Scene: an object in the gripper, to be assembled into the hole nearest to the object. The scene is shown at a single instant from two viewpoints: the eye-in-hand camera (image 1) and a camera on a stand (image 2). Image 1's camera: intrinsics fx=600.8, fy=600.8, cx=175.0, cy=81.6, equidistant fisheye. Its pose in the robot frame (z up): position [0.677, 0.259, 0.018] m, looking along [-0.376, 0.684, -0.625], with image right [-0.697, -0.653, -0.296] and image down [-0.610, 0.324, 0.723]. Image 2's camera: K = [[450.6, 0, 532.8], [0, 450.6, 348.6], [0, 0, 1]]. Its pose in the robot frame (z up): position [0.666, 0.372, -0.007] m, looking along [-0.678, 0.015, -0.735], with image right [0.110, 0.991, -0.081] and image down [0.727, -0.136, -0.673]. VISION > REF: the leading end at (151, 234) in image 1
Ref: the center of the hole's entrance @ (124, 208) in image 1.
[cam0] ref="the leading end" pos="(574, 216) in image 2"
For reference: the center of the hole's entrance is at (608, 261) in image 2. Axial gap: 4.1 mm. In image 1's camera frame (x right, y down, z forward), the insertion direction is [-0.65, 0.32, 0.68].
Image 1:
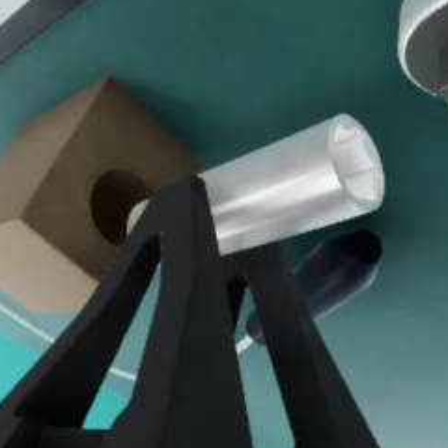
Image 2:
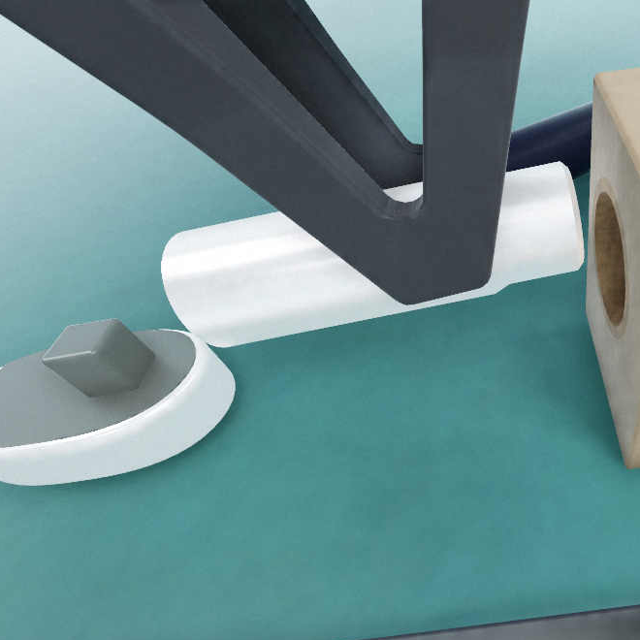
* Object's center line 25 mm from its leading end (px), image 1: (219, 212)
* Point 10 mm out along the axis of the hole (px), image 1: (147, 201)
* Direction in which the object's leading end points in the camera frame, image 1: [-0.66, 0.38, 0.64]
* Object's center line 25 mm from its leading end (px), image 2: (430, 245)
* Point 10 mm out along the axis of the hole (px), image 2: (547, 269)
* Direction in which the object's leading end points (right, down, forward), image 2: [0.98, -0.19, -0.03]
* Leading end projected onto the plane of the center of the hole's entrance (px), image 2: (598, 213)
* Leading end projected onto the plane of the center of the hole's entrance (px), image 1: (142, 236)

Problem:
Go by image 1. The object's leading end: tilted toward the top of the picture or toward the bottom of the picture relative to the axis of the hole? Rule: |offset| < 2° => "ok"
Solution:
Down

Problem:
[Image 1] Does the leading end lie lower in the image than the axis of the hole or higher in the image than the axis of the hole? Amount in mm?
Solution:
8.5 mm lower

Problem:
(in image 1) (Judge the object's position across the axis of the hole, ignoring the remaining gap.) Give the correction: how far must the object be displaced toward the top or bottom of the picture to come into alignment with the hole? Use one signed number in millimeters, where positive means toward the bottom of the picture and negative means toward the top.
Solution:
-8.5 mm

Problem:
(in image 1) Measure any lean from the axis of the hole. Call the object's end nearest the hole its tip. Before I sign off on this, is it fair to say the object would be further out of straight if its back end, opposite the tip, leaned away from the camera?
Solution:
Yes

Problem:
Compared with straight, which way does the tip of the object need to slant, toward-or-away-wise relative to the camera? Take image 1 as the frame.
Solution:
Away from the camera

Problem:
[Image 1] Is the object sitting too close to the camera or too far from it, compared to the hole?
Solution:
Too far

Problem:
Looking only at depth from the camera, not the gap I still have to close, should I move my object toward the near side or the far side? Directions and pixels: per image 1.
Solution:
Toward the near side.

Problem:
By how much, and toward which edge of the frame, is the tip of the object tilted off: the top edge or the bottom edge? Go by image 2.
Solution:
4° toward the top edge

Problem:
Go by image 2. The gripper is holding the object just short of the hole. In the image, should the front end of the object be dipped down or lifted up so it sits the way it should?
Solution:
down
